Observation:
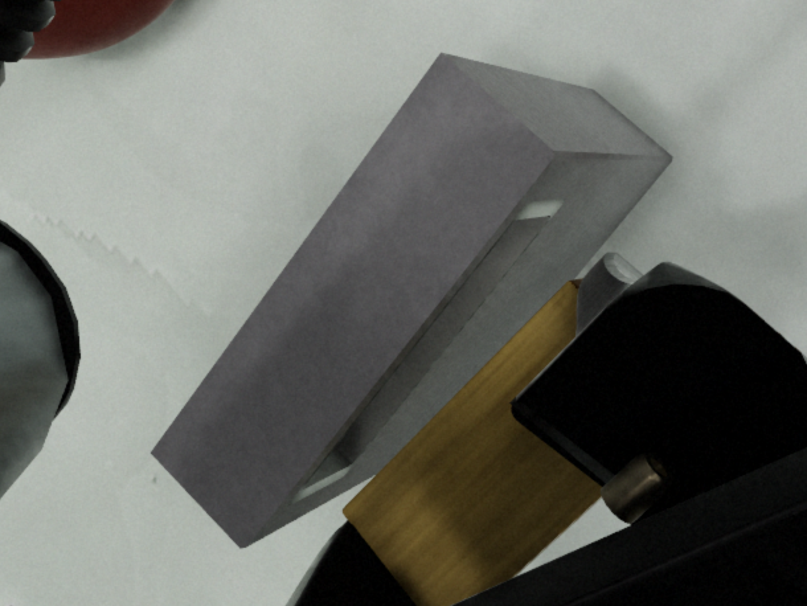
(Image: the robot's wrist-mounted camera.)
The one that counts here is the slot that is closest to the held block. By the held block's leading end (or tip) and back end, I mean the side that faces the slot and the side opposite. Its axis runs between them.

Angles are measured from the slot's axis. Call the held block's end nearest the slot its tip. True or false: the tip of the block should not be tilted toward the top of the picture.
True
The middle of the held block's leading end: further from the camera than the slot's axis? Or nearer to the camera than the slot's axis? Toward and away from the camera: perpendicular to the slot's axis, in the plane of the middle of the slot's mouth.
nearer
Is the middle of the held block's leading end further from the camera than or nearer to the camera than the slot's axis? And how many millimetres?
nearer, 2.2 mm
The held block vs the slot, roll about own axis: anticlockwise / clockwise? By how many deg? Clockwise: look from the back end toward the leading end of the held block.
0°
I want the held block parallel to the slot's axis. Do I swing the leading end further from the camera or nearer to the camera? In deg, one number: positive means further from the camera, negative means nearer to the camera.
0
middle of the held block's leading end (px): [466, 393]
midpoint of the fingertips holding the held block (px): [507, 427]
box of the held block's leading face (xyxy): [338, 273, 597, 511]
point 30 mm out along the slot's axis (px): [553, 475]
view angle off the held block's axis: 81°
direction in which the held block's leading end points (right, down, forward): [-0.65, -0.72, 0.22]
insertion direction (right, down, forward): [-0.72, -0.66, 0.21]
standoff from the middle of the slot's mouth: 10.3 mm
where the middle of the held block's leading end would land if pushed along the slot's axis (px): [423, 352]
